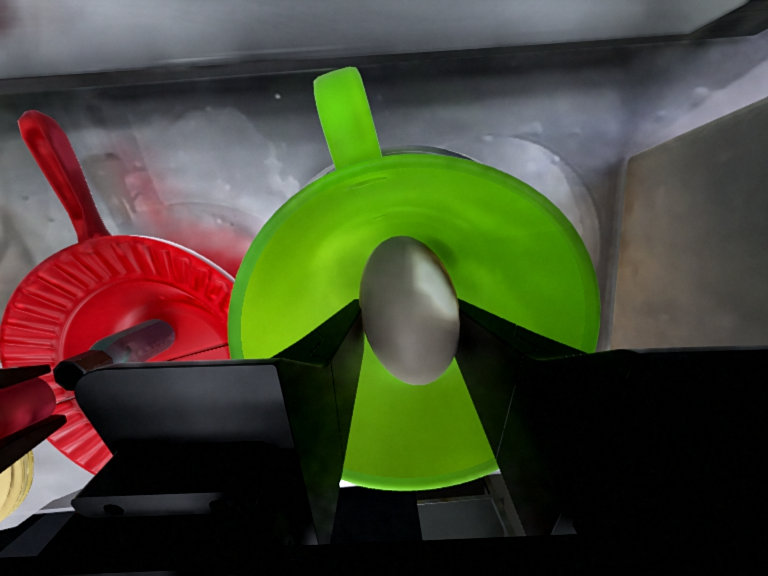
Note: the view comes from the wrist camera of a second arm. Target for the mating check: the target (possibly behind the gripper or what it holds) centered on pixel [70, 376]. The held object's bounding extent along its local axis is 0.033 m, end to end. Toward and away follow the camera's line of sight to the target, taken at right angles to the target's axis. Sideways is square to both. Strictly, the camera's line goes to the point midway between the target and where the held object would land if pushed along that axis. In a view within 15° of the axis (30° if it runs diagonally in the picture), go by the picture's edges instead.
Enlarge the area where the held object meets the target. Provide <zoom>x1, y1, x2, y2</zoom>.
<zoom>0, 300, 160, 460</zoom>
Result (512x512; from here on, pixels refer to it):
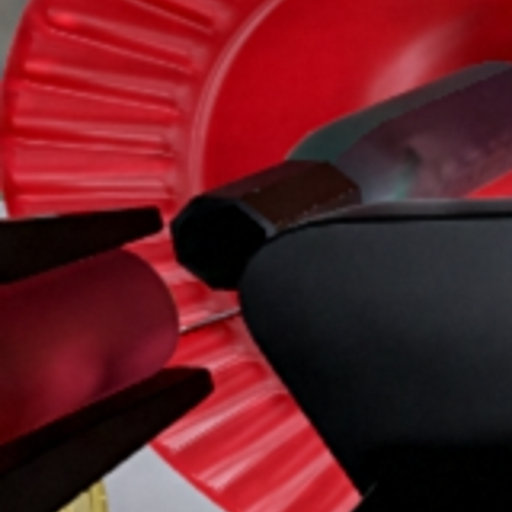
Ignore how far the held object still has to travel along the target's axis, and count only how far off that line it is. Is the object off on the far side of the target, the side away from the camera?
Yes
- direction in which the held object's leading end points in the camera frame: [0.18, -0.15, 0.97]
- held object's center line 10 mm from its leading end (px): (16, 350)
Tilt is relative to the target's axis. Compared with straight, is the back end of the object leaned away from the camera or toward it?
Away from the camera
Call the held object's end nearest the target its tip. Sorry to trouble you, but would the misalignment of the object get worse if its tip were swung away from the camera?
No
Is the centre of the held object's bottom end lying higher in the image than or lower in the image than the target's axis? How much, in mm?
2.4 mm lower
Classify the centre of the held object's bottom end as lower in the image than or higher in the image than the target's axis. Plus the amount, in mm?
2.4 mm lower
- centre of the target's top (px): (225, 244)
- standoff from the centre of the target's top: 9.7 mm
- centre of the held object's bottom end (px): (128, 308)
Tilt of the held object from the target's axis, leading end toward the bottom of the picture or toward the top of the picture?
down
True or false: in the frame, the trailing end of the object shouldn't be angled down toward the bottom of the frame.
False
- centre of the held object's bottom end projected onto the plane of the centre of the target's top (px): (208, 270)
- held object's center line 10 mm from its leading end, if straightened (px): (30, 353)
